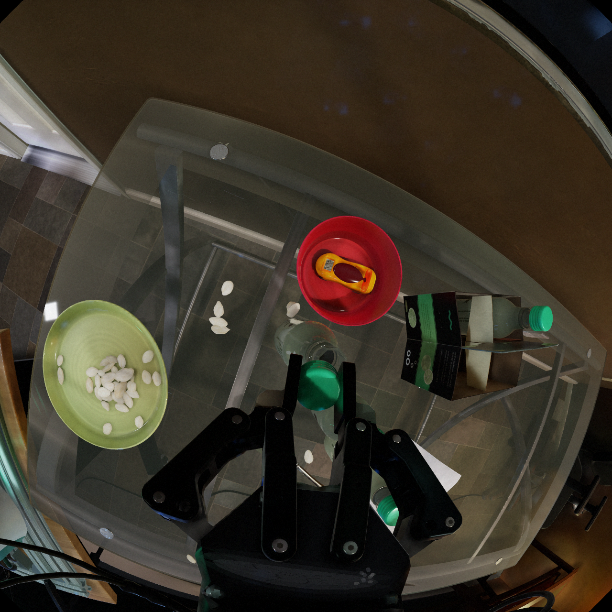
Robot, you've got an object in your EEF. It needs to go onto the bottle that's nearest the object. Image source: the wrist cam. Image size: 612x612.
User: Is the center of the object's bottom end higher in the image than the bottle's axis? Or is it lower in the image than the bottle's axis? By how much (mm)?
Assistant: 8.3 mm lower

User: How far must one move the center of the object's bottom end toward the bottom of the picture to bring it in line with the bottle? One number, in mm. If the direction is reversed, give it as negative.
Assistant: -8.3

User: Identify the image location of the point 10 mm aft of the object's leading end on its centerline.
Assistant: (317, 386)

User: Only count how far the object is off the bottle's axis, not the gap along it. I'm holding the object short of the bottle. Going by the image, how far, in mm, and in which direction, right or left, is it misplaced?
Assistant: 11.0 mm, left

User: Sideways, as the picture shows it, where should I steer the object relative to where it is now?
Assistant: Further right

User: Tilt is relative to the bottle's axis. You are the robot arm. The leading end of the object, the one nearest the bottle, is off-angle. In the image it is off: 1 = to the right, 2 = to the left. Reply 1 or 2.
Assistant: 1

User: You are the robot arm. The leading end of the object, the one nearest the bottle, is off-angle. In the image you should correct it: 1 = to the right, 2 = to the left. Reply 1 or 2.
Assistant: 2

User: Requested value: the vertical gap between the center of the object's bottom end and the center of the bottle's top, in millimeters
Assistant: 6.4

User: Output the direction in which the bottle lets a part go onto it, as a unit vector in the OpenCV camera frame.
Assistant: [-0.18, 0.02, 0.98]

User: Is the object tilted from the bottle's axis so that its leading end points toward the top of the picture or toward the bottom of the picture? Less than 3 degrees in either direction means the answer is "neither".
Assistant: up

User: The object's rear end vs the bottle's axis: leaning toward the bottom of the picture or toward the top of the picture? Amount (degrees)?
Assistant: 9 degrees down

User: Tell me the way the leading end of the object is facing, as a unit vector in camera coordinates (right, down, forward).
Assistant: [-0.02, -0.13, 0.99]

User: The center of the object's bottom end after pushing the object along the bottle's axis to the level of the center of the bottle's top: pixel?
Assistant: (314, 377)

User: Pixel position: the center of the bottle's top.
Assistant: (331, 363)
